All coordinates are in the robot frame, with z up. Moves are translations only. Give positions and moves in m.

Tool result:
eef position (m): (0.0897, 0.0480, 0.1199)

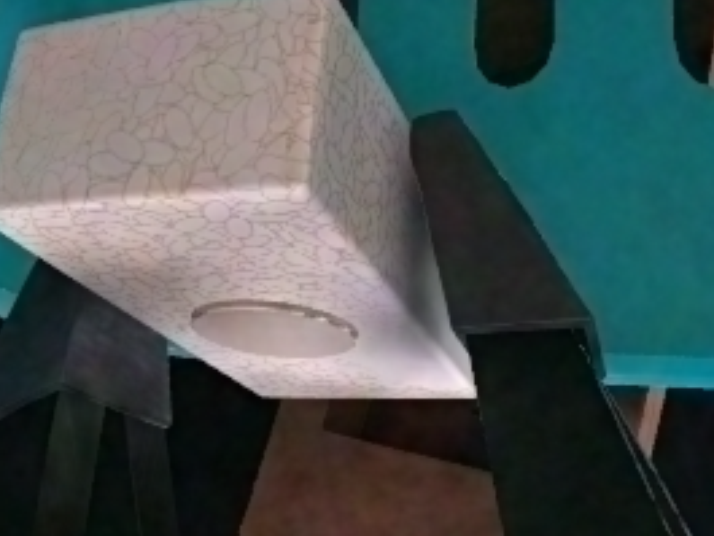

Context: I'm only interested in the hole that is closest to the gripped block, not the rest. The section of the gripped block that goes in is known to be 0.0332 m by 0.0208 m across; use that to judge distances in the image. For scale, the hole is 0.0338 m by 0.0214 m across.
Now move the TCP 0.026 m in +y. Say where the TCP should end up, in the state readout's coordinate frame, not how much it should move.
(0.0897, 0.0740, 0.1199)
